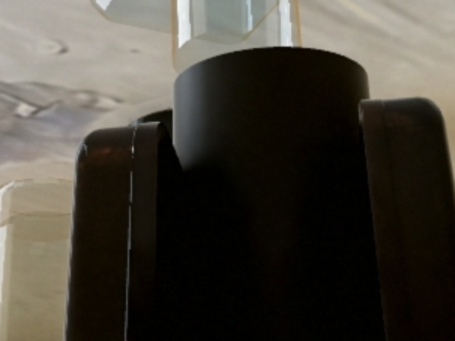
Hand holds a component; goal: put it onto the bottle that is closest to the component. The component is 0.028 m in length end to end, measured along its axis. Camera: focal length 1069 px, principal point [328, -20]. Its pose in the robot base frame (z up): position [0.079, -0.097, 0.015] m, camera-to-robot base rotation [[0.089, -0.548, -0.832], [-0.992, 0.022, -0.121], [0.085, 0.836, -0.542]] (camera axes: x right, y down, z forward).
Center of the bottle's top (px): [237, 60]

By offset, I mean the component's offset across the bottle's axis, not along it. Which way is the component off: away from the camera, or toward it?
away

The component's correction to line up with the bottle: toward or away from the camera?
Toward

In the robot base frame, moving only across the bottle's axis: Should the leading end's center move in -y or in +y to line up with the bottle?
+y
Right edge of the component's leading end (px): [368, 82]

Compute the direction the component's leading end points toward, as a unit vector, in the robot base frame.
[0.09, 0.00, -1.00]
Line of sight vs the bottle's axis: 61.1°

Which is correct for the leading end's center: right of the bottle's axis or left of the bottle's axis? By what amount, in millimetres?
Right, 3 mm

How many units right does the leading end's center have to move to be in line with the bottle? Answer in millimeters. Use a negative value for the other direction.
-3
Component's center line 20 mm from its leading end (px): [282, 294]
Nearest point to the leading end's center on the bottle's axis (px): [238, 72]
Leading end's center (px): [271, 87]

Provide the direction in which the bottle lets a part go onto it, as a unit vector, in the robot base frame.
[0.00, 0.00, -1.00]

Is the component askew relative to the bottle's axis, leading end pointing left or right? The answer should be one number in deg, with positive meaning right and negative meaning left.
0.4
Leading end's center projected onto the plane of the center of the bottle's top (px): [270, 75]
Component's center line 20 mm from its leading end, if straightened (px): [283, 289]

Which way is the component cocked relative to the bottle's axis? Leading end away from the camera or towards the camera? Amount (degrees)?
Towards, 5.2°

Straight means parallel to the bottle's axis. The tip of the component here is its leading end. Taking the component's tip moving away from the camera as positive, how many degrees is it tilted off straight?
-5.2°
